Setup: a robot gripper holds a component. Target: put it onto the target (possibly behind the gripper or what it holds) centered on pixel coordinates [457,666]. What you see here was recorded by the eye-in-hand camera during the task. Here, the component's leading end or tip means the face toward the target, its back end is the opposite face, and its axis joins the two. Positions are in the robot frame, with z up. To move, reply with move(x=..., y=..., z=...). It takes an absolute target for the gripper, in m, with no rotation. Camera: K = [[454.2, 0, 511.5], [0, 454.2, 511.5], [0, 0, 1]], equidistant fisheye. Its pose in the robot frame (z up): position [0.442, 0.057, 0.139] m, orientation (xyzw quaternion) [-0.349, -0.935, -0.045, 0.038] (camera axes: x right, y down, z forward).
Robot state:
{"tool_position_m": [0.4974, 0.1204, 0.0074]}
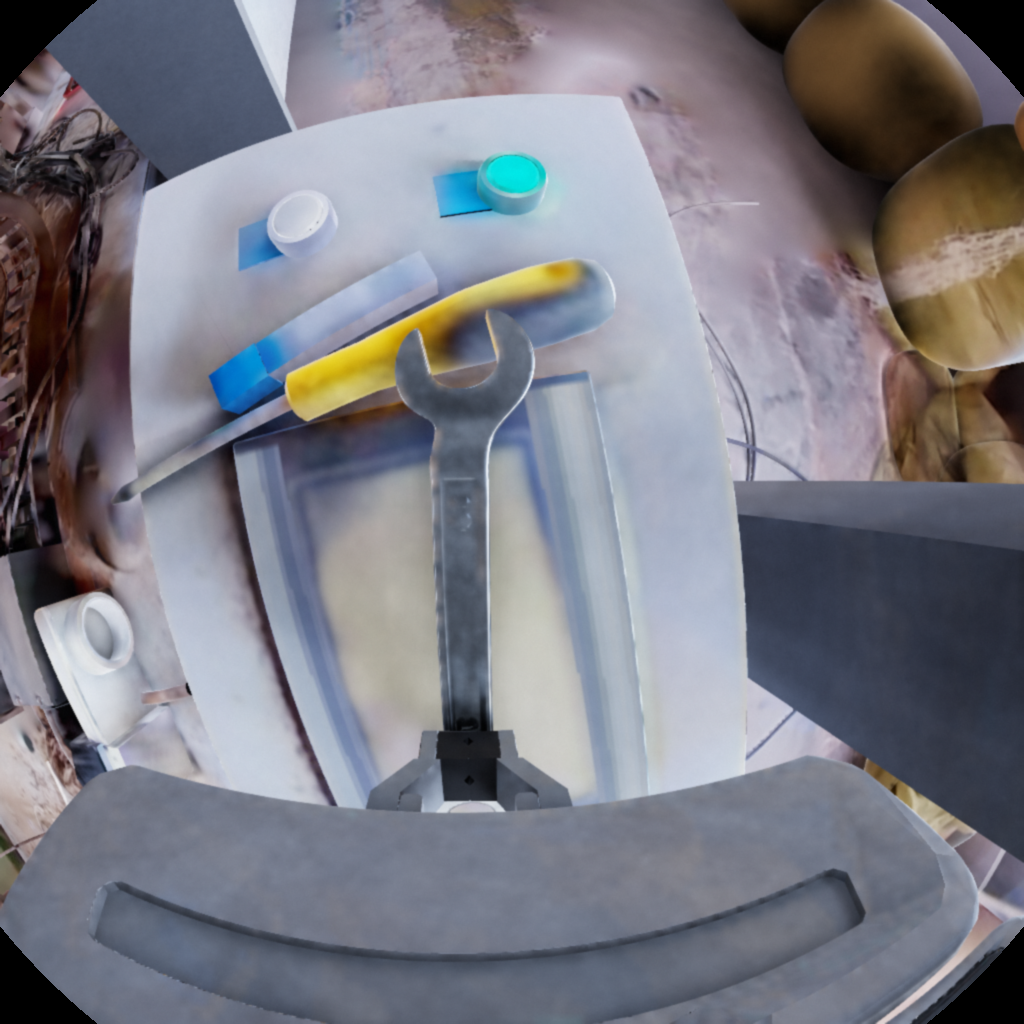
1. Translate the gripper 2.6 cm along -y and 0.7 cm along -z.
move(x=0.4974, y=0.0944, z=0.0004)
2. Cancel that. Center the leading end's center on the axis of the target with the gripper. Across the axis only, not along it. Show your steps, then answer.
Now at [0.4974, 0.1204, 0.0074]
Move by [0.0211, 0.0180, 0.0000]
x: 0.4974 + 0.0211 = 0.5185
y: 0.1204 + 0.0180 = 0.1384
z: 0.0074 + 0.0000 = 0.0074
=> move(x=0.5185, y=0.1384, z=0.0074)
